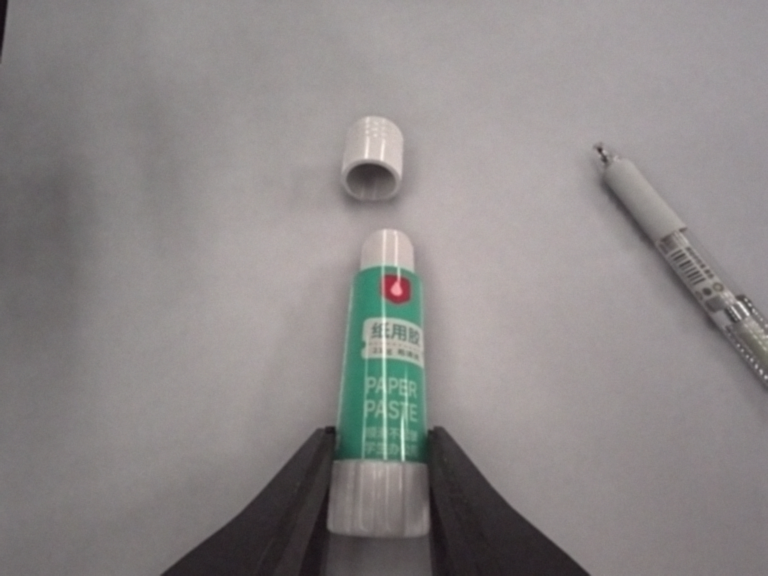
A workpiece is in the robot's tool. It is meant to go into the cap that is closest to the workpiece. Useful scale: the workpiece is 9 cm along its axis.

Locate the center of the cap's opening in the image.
(371, 182)
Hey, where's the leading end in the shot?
(388, 244)
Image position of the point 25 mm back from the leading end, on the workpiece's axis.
(386, 300)
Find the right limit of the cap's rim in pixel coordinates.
(395, 184)
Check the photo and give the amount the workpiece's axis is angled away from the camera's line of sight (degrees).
50°
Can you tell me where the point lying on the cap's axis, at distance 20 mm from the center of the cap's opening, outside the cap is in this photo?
(367, 220)
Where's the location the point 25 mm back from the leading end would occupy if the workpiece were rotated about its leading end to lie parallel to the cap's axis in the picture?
(384, 303)
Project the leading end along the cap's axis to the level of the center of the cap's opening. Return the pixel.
(391, 187)
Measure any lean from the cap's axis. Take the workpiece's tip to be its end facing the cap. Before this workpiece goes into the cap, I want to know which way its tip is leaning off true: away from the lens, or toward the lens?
Away from the lens
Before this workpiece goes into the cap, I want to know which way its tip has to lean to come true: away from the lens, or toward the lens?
Toward the lens
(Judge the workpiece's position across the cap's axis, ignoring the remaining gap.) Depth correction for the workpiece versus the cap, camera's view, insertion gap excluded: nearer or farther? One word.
nearer
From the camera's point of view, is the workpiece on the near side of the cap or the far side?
The far side.
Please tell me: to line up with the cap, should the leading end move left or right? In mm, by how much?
Left, 8.7 mm
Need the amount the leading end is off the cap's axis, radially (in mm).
8.9 mm
